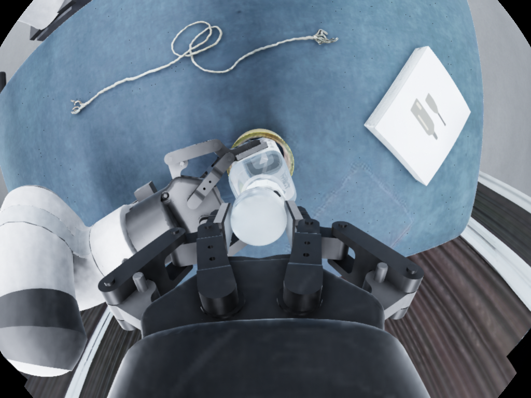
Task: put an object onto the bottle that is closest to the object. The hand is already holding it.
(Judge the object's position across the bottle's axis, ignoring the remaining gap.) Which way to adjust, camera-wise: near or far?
Near.
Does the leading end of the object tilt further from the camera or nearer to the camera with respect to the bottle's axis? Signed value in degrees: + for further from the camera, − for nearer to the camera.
4.4
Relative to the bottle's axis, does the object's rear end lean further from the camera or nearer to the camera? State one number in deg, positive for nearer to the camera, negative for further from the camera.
4.4
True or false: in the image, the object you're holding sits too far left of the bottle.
True
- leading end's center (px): (258, 212)
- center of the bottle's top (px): (264, 206)
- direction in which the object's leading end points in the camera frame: [-0.04, -0.33, 0.94]
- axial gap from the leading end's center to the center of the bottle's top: 3.1 mm
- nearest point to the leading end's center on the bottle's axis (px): (264, 208)
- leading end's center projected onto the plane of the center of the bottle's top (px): (258, 210)
